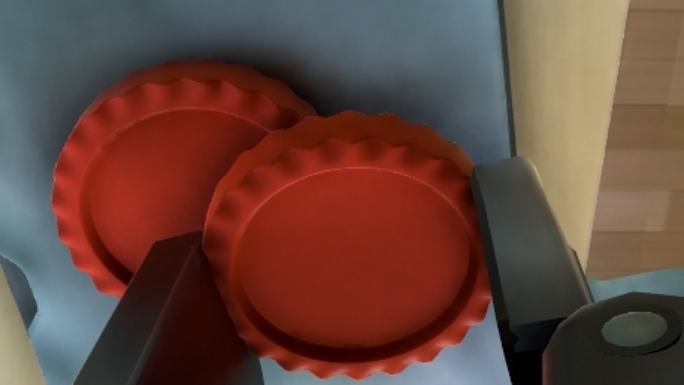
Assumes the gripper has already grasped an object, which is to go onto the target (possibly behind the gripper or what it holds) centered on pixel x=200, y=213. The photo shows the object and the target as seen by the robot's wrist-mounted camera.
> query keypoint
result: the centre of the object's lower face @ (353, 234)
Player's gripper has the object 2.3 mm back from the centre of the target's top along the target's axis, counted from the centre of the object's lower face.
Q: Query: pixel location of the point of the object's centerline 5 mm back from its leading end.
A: (355, 263)
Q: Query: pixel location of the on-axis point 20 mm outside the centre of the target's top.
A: (170, 330)
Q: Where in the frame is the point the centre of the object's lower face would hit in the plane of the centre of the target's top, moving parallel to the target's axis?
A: (353, 223)
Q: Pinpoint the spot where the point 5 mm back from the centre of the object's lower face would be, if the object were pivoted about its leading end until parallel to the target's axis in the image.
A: (354, 260)
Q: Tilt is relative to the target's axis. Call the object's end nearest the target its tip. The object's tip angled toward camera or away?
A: toward
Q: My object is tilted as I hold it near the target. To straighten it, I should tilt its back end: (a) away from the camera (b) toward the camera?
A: b
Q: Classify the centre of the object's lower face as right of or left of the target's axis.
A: Right
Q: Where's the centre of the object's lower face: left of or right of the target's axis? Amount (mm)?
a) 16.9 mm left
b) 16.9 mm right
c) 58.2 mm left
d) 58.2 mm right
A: b
